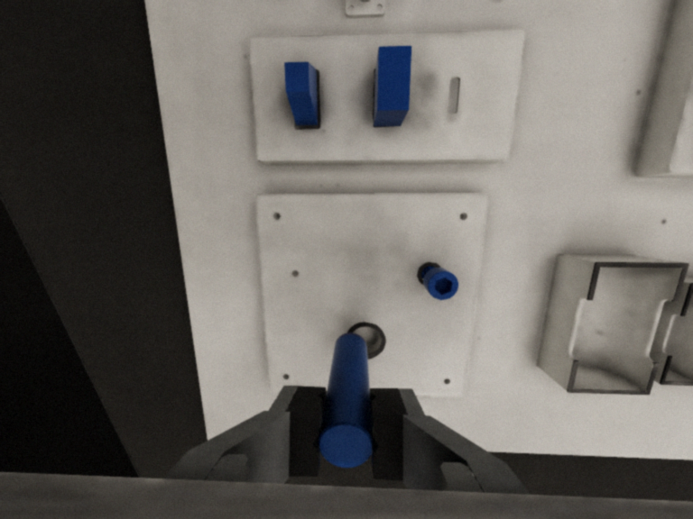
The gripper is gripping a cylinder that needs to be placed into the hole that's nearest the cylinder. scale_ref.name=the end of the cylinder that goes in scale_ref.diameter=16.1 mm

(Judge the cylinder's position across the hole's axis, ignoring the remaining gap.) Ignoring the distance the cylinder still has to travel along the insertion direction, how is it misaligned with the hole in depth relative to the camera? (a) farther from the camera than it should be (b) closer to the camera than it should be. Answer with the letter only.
b

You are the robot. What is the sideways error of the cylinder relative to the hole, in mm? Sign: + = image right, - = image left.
-8 mm

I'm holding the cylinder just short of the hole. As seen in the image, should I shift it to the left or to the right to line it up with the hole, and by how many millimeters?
To the right, 8 mm
